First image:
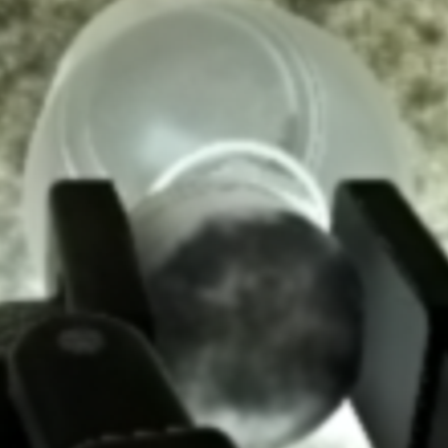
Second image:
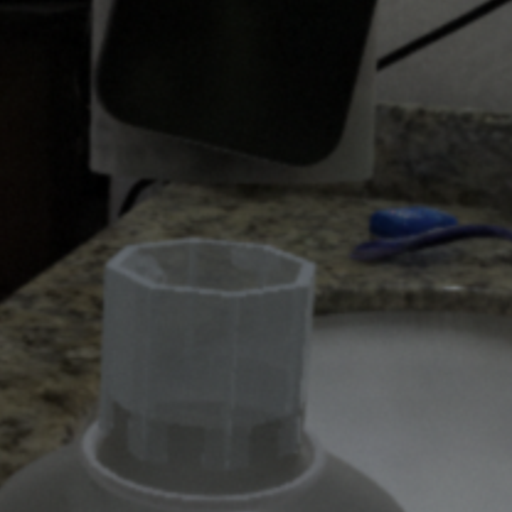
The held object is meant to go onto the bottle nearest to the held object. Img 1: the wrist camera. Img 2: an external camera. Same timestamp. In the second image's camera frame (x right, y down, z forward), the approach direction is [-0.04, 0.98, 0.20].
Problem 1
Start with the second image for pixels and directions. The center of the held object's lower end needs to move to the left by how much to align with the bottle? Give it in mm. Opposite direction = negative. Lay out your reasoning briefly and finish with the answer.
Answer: Leading end at [231, 171], bottle at [212, 263]
Gap along the axis ≈ 11.3 mm
Pushed straight on, it lands at [226, 277]
Its miss has a component of 14.5 px to the right
Scale that way ≈ 9.43 px/mm
Offset = 14.5 / 9.43 = 1.5 mm
So: 1.5
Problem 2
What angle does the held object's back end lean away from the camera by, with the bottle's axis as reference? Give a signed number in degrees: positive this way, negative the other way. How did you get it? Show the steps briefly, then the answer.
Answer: If it were straight, the held object would be seen about 79° from end-on
It's seen about 86° from end-on
Its back end leans 86 - 79 = 7° further from the camera, so its leading end points nearer to the camera
So: 7
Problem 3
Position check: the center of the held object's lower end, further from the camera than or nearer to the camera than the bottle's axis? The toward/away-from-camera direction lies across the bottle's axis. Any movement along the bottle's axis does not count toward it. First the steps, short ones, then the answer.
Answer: The second image: leading end at [231, 171], bottle at [212, 263]
The first image: leading end at [211, 292], bottle at [248, 269]
Let g be the gap along the axis, d the offset away from the second image's camera, and s the offset to the right in the second image
s ≈ 1.5 mm
In the second image it looks 9.5 mm out along the axis: 0.96 g + 0.27 d = 9.5
In the first image it looks -5.2 mm across the axis (right is positive): 0.82 d - 0.57 s = -5.2
Solving: g = 11.4 mm, d = -5.3 mm
So: Nearer
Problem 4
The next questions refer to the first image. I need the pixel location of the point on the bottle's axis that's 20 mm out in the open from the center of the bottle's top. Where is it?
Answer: [262, 305]
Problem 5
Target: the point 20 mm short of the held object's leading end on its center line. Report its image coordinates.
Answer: [243, 335]
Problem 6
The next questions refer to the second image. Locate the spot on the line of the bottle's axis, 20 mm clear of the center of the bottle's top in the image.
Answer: [220, 80]
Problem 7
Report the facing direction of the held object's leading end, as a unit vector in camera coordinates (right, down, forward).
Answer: [-0.03, 1.00, 0.08]
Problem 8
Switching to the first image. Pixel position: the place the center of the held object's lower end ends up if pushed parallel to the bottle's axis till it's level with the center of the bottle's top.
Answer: [206, 272]
